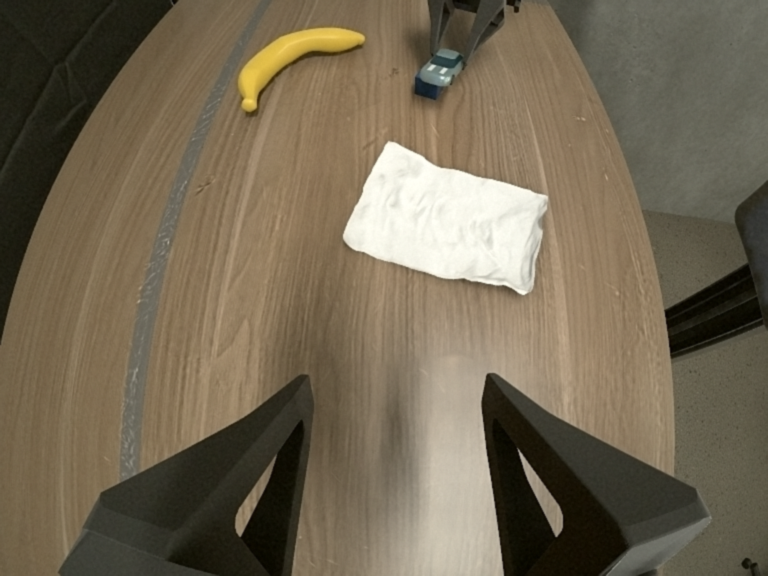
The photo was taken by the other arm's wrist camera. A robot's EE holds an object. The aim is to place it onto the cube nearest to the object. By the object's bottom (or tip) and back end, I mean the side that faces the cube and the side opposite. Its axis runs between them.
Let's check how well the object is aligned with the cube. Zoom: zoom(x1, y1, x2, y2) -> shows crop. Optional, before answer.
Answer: zoom(400, 20, 510, 130)
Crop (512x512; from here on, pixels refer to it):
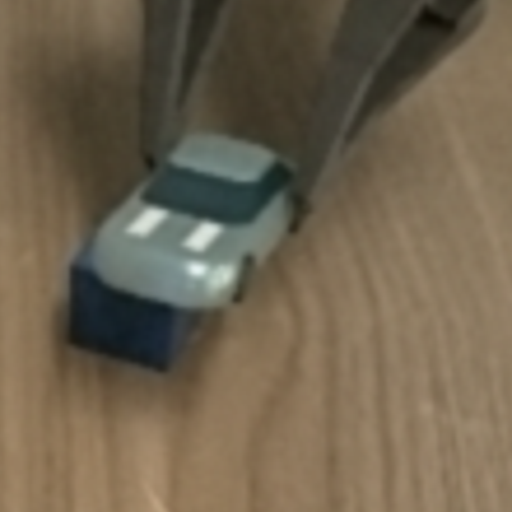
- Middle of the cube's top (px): (141, 248)
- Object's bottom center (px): (202, 246)
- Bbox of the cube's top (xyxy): [66, 206, 214, 293]
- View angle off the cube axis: 54 degrees
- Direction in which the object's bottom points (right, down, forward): [-0.03, 0.50, 0.87]
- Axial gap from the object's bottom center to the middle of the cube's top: 0.96 cm
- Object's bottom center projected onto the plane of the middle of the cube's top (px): (198, 279)

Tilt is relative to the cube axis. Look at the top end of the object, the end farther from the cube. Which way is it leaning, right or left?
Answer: Right

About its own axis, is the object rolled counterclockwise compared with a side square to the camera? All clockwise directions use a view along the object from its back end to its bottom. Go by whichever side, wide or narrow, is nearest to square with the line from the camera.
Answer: No

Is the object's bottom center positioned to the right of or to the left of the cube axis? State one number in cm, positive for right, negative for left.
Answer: 1.32

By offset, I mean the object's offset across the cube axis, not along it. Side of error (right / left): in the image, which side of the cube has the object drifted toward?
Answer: Right

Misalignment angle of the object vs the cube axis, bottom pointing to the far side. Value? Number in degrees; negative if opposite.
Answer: -10

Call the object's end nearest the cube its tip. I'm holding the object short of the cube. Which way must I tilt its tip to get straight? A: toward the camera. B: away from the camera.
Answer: B

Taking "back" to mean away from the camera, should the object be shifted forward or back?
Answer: back

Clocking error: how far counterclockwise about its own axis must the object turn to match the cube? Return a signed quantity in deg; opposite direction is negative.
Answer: 1
